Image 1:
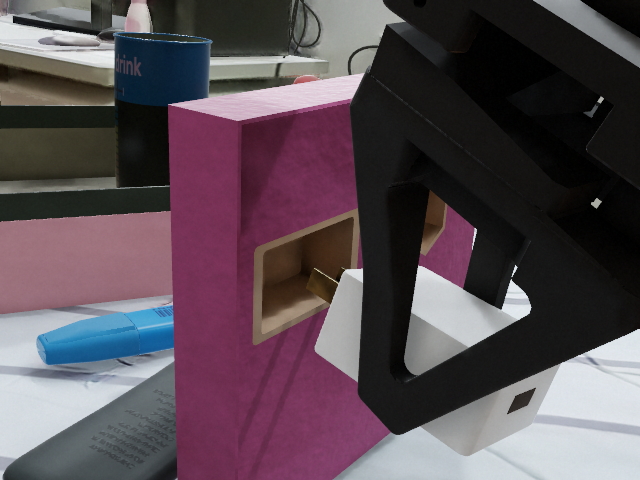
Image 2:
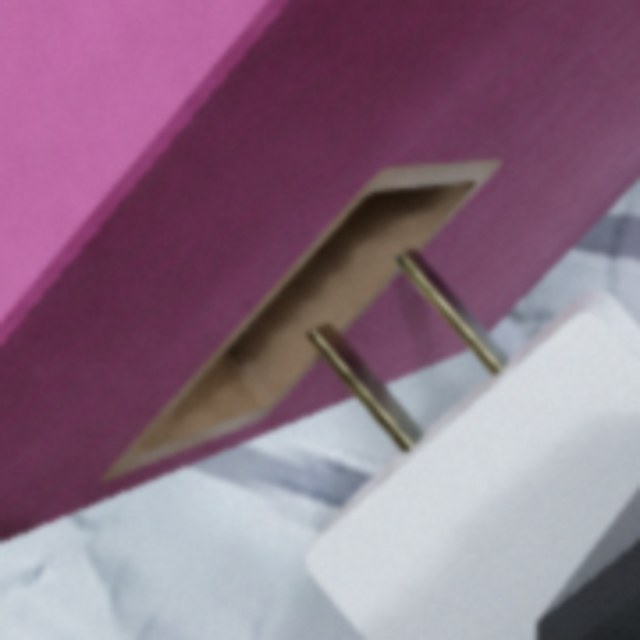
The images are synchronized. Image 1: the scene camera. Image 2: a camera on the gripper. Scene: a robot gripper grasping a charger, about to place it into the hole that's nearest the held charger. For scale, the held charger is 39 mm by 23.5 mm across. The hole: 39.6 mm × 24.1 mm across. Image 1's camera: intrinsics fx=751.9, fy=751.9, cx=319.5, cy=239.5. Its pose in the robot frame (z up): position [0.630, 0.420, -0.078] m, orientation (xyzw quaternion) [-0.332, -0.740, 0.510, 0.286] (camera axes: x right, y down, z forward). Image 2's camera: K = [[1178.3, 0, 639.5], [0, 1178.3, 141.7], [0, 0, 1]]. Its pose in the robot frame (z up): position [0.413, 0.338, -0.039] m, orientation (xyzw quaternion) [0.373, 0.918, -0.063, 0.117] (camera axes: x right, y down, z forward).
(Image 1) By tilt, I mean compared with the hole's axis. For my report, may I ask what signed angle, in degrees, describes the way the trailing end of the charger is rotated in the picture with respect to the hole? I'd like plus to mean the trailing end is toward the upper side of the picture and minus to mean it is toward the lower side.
-10°
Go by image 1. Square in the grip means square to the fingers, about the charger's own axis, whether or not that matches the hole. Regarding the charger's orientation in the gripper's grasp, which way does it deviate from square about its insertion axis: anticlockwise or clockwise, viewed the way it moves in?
Clockwise
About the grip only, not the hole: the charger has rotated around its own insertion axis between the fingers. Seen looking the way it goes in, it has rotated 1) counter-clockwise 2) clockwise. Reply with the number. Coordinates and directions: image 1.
2
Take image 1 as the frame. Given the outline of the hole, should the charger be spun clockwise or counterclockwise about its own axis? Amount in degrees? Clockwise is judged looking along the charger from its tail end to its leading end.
counterclockwise, 15°
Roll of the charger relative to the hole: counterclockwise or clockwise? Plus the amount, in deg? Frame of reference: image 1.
clockwise, 15°
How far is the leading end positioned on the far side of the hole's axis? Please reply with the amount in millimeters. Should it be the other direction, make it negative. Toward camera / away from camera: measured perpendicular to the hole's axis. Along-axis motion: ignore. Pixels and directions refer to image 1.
5.2
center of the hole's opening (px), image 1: (310, 272)
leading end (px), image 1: (324, 276)
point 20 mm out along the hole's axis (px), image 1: (368, 294)
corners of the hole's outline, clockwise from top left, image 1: (263, 251), (354, 215), (349, 290), (261, 335)
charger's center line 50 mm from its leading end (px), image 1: (469, 367)
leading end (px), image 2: (359, 290)
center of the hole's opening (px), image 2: (313, 311)
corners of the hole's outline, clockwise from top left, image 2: (369, 191), (479, 180), (269, 405), (128, 458)
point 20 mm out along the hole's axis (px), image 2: (430, 453)
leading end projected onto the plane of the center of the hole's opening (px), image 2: (351, 280)
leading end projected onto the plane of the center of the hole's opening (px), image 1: (320, 275)
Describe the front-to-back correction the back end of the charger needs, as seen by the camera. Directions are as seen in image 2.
Leaning toward the camera
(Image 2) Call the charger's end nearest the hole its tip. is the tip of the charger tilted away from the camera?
no
